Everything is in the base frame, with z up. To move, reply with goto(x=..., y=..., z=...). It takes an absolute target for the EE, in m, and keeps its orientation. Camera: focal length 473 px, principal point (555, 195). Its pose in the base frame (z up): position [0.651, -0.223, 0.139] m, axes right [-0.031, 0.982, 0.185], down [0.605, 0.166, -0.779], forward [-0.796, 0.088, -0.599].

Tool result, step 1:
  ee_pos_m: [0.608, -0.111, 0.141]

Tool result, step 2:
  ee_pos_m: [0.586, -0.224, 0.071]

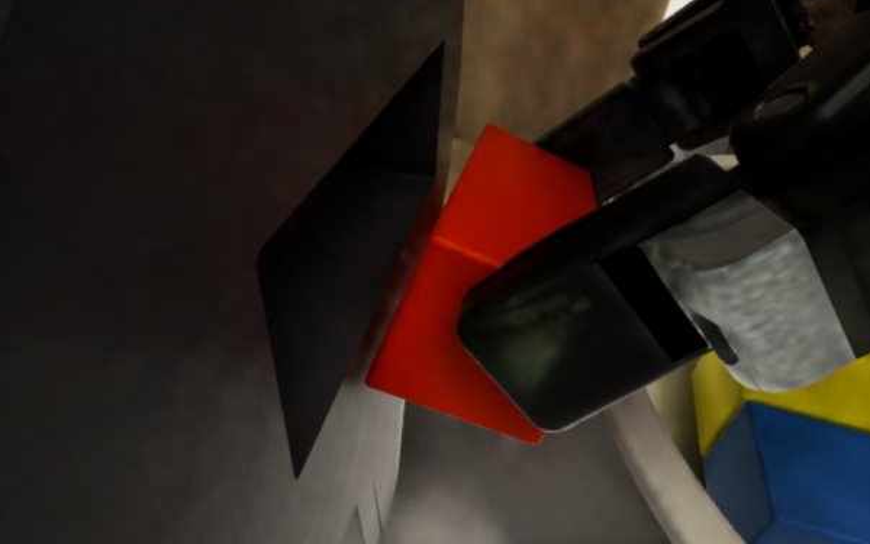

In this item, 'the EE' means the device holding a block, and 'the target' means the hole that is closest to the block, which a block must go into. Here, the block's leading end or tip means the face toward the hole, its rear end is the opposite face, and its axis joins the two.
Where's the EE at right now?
[0.586, -0.224, 0.071]
